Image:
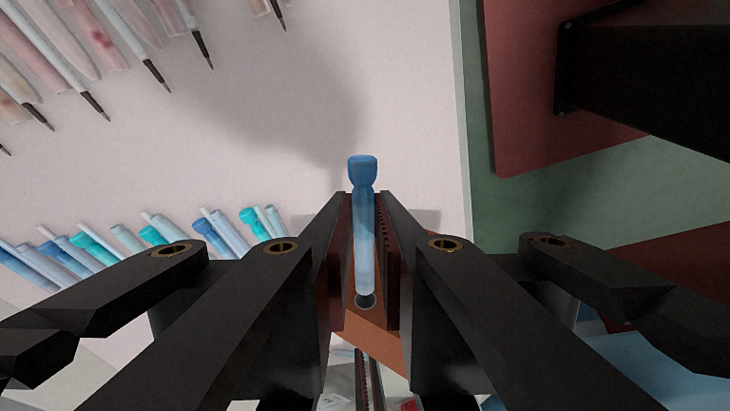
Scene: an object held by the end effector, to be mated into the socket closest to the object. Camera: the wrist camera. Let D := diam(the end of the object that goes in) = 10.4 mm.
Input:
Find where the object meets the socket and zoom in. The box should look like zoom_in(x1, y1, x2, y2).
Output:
zoom_in(280, 230, 410, 360)
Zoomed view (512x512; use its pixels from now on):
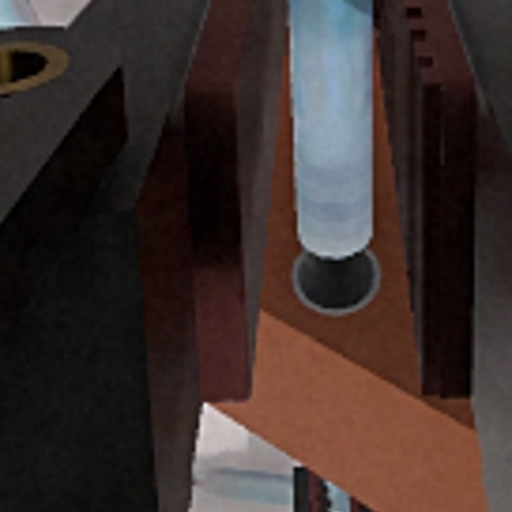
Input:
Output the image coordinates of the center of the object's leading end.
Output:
(335, 231)
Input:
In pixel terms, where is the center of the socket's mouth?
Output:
(336, 274)
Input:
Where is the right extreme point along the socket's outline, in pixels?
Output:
(375, 273)
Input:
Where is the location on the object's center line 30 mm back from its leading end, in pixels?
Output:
(331, 51)
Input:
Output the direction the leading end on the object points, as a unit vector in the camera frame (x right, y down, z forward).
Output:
[0.02, 0.91, 0.40]
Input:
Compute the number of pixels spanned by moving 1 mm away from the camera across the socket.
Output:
5.7
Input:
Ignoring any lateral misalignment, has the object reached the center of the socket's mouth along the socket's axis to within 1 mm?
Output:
no
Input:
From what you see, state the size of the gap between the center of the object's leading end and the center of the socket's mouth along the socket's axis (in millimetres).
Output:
14 mm
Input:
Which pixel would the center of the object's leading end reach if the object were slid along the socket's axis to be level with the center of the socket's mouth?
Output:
(336, 289)
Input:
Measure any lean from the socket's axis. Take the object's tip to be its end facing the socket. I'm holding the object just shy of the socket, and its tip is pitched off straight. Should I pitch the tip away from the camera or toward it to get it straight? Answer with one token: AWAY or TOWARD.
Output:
AWAY
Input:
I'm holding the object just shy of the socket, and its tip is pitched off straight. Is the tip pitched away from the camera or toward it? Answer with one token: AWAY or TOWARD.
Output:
TOWARD
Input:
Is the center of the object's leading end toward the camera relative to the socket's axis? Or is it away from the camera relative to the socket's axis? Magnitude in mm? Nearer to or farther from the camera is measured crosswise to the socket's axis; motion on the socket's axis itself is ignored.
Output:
toward, 3 mm
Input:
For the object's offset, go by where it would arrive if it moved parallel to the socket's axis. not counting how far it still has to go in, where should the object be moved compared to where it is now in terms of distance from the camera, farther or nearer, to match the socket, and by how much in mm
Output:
farther, 3 mm
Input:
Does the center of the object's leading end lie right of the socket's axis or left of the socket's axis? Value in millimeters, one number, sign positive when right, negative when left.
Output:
0
